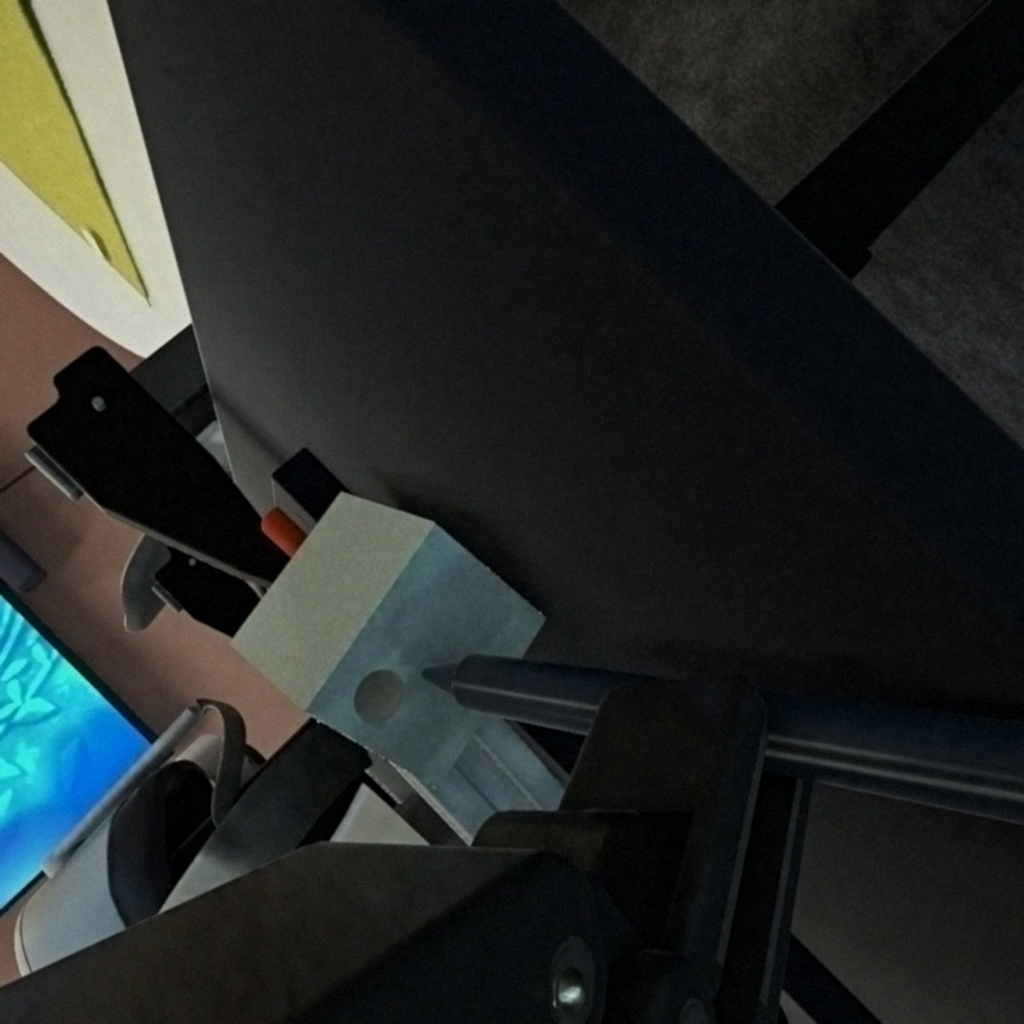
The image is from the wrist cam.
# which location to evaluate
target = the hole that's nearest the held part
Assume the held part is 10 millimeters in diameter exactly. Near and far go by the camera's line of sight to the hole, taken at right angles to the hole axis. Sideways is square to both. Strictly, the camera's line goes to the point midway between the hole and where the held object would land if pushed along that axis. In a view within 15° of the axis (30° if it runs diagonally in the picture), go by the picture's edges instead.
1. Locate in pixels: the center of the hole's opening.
(379,696)
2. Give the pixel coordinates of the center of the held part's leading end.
(424,673)
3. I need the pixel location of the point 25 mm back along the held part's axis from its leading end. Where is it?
(516,688)
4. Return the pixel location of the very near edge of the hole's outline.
(359,683)
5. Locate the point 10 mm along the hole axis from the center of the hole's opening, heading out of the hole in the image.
(403,714)
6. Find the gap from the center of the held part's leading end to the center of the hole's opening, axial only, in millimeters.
9
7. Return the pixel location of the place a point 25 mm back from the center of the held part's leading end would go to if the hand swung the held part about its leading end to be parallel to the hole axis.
(499,720)
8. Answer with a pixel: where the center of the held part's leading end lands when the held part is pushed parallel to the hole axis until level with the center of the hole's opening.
(400,658)
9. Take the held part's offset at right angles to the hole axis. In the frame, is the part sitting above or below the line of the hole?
Above
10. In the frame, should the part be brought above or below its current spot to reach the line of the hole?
Below
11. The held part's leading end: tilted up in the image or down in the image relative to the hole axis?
down
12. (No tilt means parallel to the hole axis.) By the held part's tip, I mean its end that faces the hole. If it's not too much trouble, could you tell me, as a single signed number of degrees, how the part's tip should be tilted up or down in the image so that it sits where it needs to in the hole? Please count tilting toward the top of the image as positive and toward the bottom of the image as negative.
+13°
